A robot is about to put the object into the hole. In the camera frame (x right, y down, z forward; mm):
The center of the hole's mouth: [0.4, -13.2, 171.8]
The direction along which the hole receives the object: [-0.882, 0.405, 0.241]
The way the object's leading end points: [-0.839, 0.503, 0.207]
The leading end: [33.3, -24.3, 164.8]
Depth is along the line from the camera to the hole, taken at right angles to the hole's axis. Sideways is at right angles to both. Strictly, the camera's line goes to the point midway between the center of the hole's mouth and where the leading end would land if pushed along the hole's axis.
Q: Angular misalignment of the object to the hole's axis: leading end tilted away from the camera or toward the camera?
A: toward

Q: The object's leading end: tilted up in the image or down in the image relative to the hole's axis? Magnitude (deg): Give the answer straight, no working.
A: down, 6.0 degrees

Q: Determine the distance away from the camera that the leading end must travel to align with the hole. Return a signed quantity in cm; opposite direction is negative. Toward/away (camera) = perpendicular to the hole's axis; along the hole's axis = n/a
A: -0.13

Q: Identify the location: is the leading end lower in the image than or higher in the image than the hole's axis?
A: lower
